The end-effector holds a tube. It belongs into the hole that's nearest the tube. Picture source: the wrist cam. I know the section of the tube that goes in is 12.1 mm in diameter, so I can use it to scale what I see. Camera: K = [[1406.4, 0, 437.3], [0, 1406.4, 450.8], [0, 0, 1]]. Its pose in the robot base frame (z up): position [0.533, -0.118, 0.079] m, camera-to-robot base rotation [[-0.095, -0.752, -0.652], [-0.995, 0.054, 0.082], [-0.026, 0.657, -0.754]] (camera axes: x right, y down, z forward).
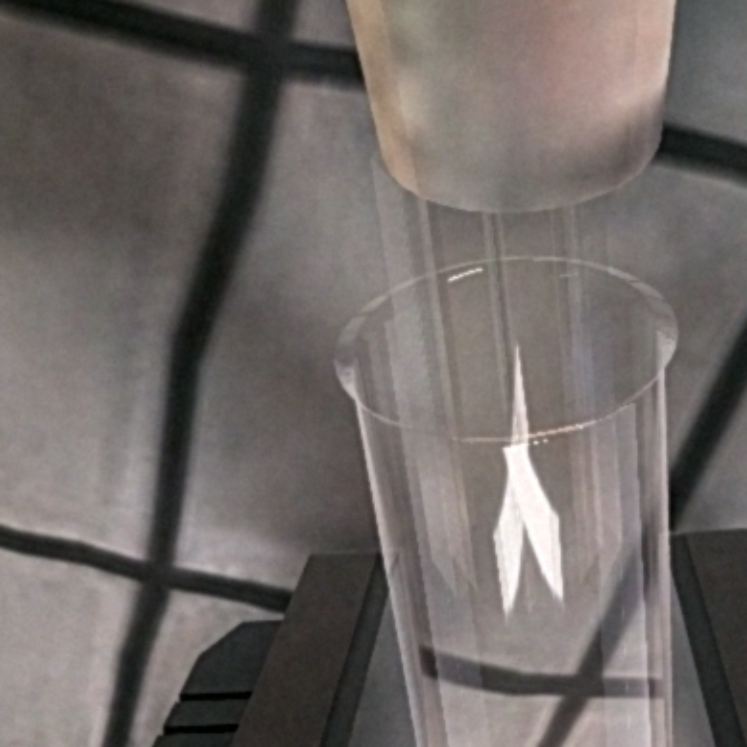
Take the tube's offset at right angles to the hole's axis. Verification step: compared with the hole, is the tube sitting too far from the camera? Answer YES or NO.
YES
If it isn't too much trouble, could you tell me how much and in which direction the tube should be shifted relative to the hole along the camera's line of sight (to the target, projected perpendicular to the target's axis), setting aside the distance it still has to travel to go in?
3.0 mm toward the camera
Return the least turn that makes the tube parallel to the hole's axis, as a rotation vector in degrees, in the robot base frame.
[0, -5, -1]
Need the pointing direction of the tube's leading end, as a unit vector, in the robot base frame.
[0.99, 0.02, -0.10]
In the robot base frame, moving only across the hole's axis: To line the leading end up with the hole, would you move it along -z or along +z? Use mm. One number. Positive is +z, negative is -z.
+3.0
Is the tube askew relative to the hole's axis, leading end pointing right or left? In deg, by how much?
left, 1.2 degrees
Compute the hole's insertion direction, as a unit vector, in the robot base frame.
[1.00, 0.00, -0.02]
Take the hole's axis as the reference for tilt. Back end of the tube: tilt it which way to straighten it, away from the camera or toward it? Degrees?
Away from the camera, 4.9°
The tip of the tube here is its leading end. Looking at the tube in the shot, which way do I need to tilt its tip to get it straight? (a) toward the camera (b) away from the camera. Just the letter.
a
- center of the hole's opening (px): (520, 145)
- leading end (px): (485, 145)
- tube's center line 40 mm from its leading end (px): (538, 664)
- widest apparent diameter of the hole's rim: 247 px
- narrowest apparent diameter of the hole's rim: 116 px
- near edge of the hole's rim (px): (526, 208)
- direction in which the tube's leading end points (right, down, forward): [-0.11, -0.81, -0.57]
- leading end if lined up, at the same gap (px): (522, 168)
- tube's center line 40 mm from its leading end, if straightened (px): (524, 631)
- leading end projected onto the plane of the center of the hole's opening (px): (483, 122)
